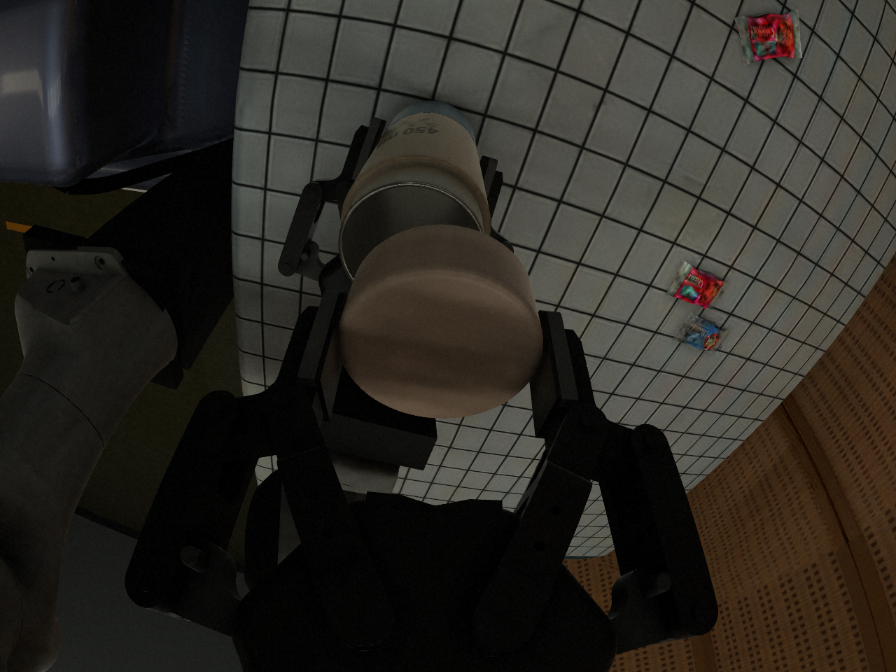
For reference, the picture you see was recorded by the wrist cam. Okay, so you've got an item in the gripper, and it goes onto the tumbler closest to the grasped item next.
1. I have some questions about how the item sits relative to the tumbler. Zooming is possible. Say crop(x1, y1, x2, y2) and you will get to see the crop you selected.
crop(240, 90, 570, 420)
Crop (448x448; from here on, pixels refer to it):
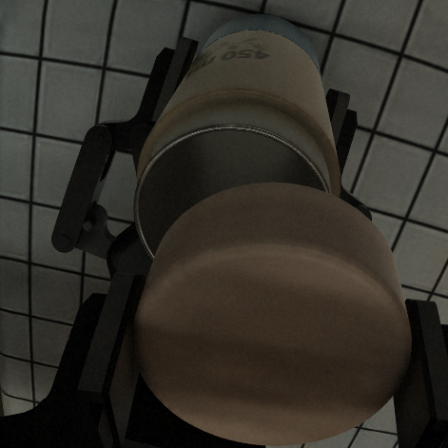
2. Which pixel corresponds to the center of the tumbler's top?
(232, 219)
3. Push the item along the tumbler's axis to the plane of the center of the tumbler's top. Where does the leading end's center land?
(275, 248)
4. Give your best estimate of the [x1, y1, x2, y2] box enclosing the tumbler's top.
[132, 123, 333, 300]
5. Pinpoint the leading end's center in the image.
(274, 292)
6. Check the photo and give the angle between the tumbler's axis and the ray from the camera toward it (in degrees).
29
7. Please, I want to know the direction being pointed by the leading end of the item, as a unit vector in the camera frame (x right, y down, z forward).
[0.02, -0.66, 0.75]
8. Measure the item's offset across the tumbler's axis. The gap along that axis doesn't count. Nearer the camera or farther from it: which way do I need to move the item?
Nearer the camera.
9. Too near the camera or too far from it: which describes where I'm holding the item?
Too far from it.
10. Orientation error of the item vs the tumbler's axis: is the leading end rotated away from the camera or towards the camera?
Towards
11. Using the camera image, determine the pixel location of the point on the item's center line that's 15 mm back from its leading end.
(272, 331)
